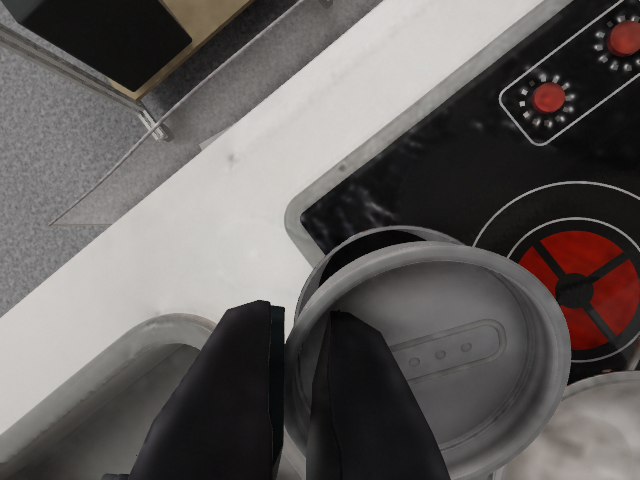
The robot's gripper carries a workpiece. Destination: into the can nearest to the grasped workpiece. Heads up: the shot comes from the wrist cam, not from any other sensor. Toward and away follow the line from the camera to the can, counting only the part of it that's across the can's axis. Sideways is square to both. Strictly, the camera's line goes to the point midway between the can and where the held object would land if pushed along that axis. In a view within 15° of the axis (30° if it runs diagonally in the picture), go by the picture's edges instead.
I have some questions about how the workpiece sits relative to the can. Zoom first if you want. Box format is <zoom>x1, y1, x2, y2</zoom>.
<zoom>200, 100, 580, 480</zoom>
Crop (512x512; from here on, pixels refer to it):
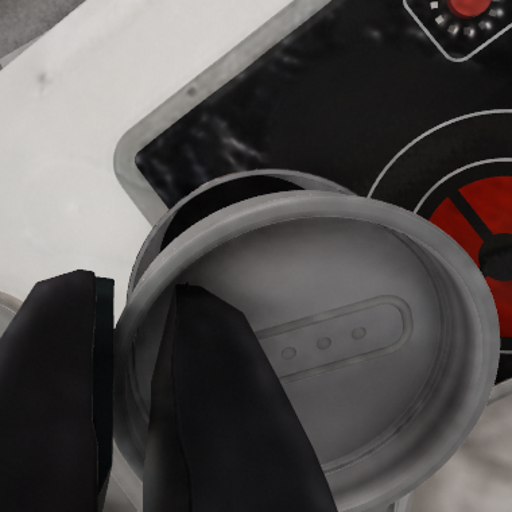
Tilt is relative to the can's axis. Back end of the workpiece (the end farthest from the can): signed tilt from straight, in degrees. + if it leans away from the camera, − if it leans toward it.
19°
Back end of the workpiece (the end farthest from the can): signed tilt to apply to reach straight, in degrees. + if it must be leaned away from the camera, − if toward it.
-19°
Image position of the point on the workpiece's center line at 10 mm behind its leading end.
[304, 385]
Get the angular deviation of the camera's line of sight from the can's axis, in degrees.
17°
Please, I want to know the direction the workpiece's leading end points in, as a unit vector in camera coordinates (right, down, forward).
[-0.06, -0.31, 0.95]
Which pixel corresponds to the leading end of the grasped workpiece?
[286, 348]
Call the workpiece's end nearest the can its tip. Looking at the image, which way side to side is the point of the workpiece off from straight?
Left
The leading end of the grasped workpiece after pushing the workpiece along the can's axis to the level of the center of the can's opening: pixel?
[274, 317]
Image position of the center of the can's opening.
[271, 315]
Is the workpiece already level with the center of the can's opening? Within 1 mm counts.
No
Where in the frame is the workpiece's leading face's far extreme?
[331, 466]
